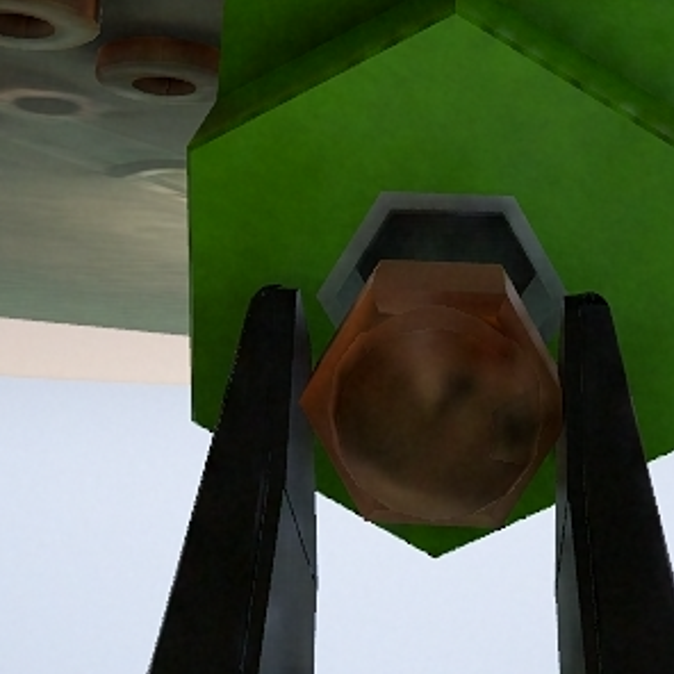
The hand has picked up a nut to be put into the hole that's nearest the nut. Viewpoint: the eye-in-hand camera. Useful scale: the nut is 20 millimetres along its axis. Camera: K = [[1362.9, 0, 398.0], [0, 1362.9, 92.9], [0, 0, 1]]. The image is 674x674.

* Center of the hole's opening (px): [444, 300]
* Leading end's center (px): [438, 362]
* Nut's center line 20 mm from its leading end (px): [434, 433]
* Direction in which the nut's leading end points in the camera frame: [0.04, -0.04, 1.00]
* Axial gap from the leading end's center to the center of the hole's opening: 22.5 mm
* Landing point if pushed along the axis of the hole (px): [441, 257]

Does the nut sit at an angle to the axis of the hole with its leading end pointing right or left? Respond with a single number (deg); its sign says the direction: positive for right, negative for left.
0

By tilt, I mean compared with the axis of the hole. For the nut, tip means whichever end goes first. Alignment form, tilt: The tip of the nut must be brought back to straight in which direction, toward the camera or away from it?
The tip must be brought back 13° toward the camera.

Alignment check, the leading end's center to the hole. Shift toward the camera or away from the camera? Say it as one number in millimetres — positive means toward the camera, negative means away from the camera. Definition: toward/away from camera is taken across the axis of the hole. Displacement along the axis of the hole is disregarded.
-4.5

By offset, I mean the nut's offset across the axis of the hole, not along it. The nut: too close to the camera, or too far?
Too close
